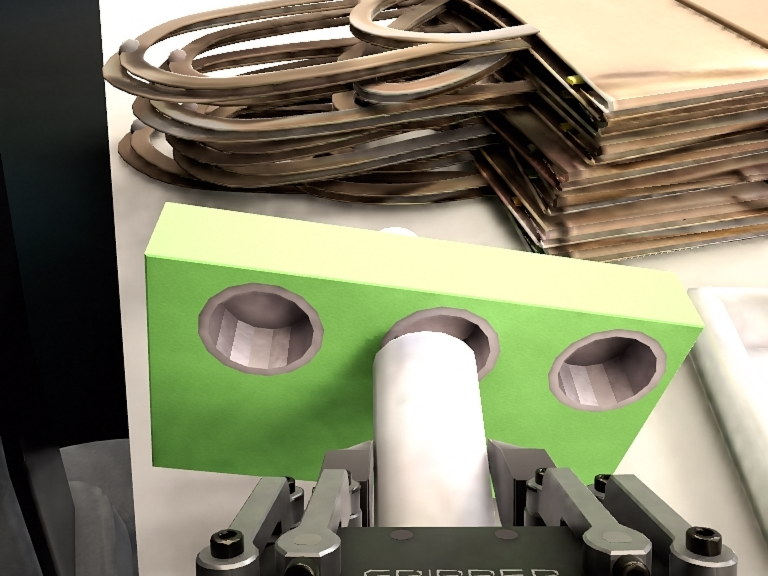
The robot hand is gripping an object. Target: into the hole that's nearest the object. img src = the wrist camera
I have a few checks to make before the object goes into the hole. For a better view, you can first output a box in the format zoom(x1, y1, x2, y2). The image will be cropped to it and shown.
zoom(260, 186, 650, 576)
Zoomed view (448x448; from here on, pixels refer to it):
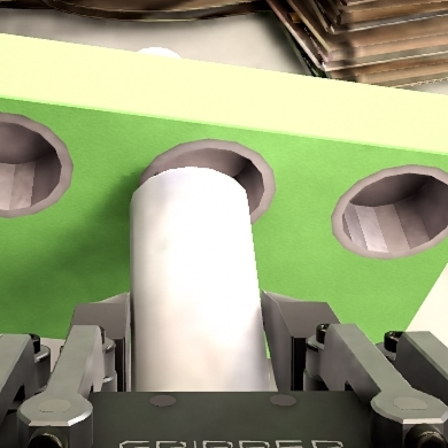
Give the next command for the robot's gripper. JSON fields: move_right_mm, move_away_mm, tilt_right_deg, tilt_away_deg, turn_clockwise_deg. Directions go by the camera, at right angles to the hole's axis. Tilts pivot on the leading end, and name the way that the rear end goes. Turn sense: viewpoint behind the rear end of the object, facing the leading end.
{"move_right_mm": 5.8, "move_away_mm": 5.2, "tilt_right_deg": 1, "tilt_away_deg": -10, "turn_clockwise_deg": 0}
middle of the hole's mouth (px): [206, 191]
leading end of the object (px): [188, 198]
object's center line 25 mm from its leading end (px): [193, 270]
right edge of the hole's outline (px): [264, 186]
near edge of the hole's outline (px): [202, 148]
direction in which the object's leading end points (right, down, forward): [-0.02, -0.76, 0.65]
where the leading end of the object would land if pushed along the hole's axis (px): [186, 181]
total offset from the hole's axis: 7.7 mm
